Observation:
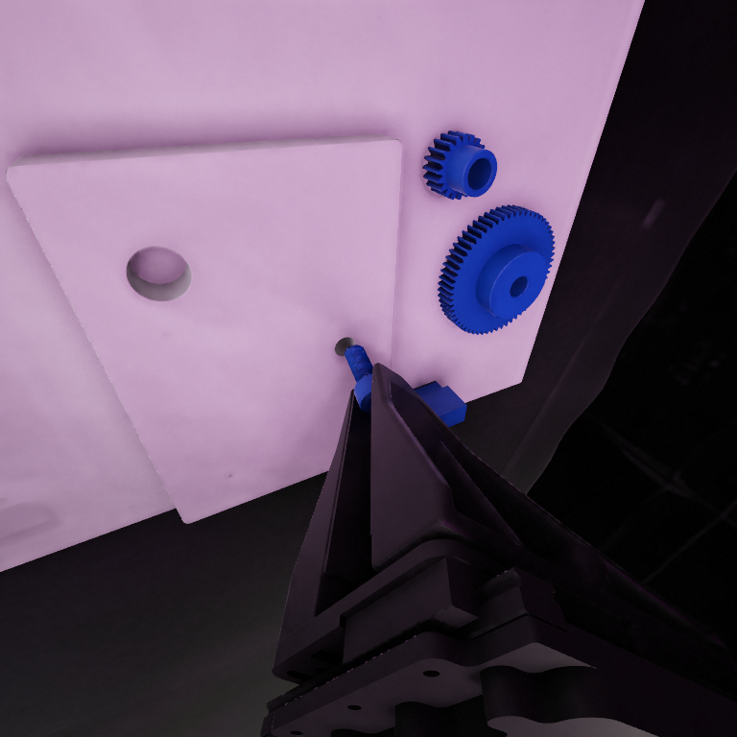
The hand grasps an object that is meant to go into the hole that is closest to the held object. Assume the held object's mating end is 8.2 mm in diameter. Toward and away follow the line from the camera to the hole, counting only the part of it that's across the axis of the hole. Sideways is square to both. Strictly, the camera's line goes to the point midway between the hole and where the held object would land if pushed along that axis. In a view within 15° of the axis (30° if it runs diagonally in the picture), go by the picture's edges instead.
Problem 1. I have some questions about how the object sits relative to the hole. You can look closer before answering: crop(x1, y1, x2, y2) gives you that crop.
crop(310, 310, 420, 420)
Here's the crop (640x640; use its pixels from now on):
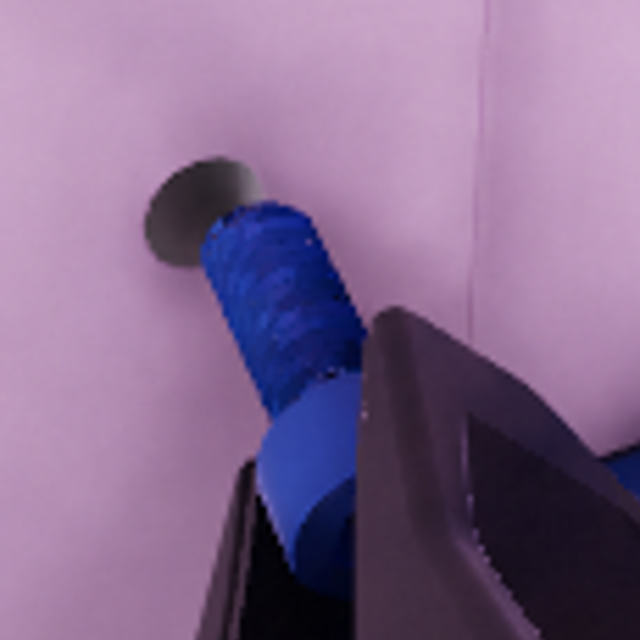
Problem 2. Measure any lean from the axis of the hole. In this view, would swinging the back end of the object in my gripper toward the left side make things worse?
Yes
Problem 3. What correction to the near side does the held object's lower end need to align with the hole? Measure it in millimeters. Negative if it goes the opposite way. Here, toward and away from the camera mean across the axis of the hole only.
-1.3
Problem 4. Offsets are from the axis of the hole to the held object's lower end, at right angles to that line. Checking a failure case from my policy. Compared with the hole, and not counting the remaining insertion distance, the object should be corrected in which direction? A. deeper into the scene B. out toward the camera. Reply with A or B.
A
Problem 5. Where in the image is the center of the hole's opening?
(205, 215)
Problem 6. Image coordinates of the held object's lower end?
(257, 243)
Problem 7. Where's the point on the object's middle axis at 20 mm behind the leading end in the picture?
(349, 440)
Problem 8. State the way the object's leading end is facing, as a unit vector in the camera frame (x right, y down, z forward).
[-0.32, -0.65, 0.69]
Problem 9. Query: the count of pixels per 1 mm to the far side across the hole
10.6
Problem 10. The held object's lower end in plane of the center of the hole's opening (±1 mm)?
No
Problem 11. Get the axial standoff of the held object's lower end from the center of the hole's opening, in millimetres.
7.3 mm
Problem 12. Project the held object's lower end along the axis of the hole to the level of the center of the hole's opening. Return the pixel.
(215, 190)
